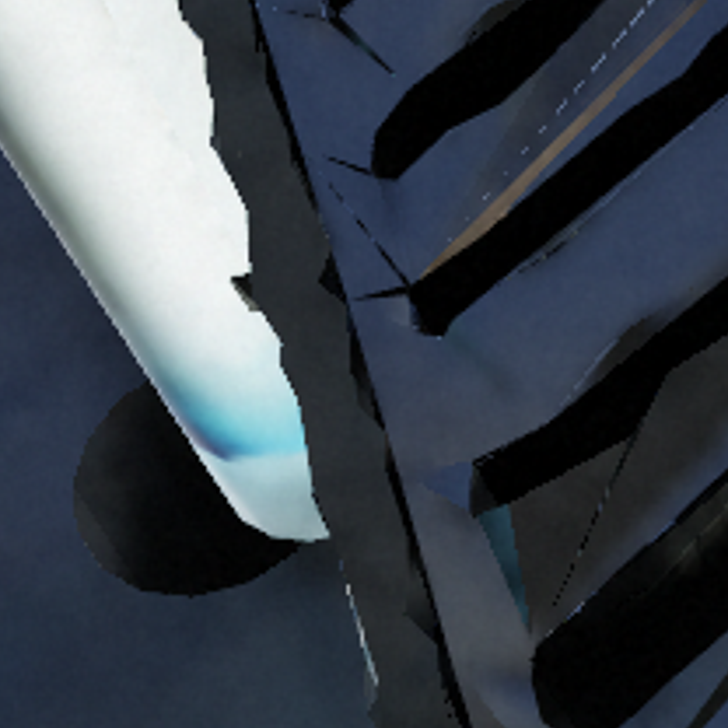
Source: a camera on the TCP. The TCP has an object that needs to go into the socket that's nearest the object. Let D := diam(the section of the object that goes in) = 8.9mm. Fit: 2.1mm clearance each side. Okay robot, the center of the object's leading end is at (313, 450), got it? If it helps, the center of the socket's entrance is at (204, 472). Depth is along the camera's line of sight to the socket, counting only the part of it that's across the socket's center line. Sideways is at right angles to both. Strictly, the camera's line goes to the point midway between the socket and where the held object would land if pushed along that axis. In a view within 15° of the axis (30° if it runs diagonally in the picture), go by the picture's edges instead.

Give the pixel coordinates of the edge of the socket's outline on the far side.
(152, 374)
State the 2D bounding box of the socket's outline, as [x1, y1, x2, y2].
[72, 355, 342, 597]
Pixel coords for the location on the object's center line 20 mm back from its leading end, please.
(178, 214)
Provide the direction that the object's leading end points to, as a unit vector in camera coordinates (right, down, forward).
[0.35, 0.57, 0.74]
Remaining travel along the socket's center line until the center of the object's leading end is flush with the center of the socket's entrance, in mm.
2.7 mm
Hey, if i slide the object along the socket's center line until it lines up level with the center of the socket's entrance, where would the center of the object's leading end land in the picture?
(329, 482)
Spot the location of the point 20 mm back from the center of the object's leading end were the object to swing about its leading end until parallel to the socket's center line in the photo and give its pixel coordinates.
(172, 181)
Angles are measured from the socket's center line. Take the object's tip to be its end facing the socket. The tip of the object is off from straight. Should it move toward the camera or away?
toward
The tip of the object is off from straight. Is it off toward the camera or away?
away
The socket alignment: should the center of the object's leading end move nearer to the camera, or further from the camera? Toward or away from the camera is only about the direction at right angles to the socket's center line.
Further
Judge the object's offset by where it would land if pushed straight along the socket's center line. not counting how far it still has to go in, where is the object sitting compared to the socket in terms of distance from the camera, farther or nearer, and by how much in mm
nearer, 3.9 mm
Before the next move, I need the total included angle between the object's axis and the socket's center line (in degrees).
5 deg
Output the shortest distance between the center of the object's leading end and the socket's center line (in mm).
6.2 mm
